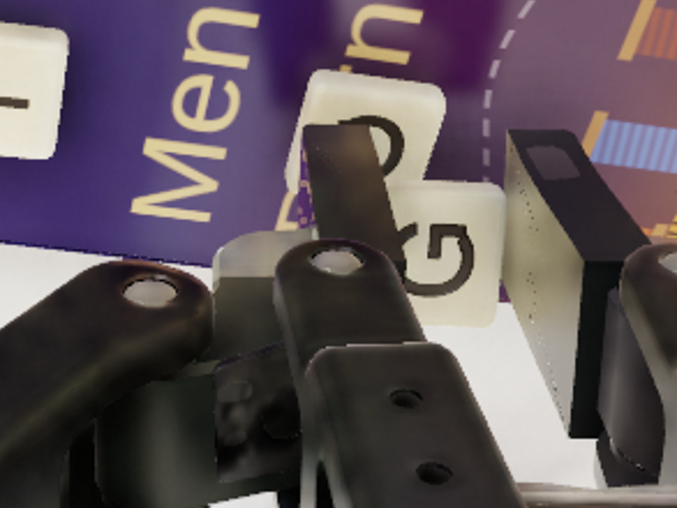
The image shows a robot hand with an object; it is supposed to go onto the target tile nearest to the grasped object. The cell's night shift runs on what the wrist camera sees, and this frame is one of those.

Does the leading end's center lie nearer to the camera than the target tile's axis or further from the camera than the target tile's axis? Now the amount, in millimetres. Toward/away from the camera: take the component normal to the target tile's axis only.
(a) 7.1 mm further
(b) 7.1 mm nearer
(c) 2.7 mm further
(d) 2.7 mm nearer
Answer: a
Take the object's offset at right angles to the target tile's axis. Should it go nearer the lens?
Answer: Yes
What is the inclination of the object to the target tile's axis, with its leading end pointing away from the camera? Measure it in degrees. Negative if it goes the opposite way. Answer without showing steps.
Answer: 18.5
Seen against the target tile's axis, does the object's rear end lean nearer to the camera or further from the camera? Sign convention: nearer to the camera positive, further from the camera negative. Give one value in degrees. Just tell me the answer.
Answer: 18.5
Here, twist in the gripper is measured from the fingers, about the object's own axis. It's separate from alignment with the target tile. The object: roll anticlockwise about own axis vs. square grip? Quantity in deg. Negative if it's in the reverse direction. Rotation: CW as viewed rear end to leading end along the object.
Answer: -1.7
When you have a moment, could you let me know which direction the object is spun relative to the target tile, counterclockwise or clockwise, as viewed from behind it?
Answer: Counterclockwise
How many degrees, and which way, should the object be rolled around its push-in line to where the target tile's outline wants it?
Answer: 7.8° clockwise.
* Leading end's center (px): (425,248)
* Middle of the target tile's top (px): (366,149)
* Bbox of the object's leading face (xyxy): [348, 176, 504, 318]
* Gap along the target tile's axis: 15.2 mm
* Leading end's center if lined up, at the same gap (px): (384,216)
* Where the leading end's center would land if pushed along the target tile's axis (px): (404,180)
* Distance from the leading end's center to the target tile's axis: 8.1 mm
